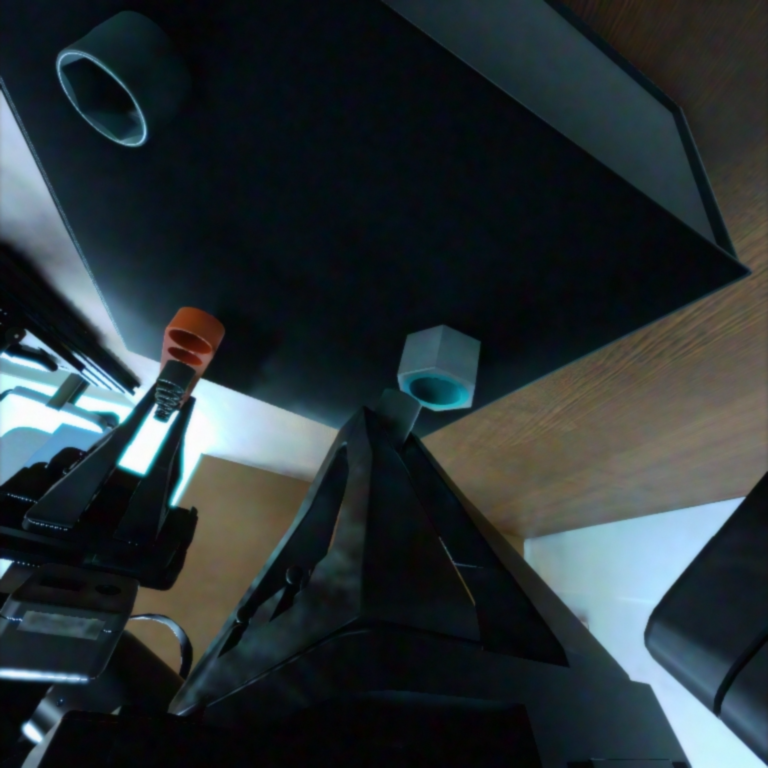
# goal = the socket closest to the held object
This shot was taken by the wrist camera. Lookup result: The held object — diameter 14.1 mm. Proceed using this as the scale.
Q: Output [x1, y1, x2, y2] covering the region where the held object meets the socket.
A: [320, 310, 490, 480]
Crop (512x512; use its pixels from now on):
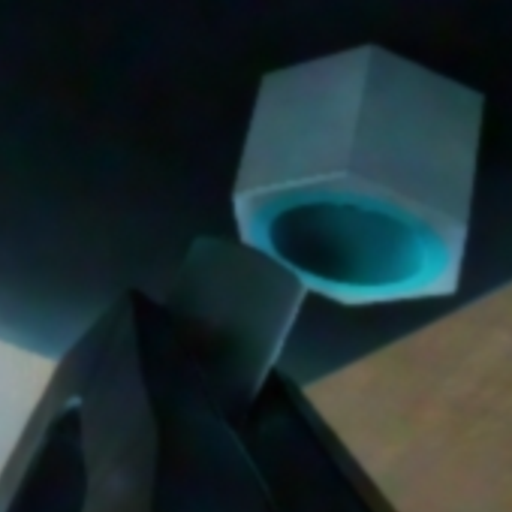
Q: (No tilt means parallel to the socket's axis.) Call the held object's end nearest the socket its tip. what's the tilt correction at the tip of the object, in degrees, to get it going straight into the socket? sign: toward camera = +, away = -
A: -14°
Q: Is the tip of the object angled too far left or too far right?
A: Too far right
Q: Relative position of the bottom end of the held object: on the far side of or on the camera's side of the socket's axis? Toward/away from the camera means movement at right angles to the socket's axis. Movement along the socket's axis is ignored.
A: Camera's side
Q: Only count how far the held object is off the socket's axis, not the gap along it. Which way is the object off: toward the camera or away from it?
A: Toward the camera, 4 mm.
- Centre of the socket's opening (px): (346, 246)
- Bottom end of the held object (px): (252, 260)
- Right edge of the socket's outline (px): (426, 263)
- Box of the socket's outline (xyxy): [268, 202, 428, 286]
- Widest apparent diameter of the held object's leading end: 122 px
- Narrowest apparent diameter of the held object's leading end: 28 px
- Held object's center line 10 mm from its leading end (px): (215, 338)
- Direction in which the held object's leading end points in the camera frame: [0.43, -0.87, 0.23]
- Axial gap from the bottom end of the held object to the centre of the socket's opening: 0.7 cm
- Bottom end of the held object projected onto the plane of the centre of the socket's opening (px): (263, 213)
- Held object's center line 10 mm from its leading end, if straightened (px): (233, 338)
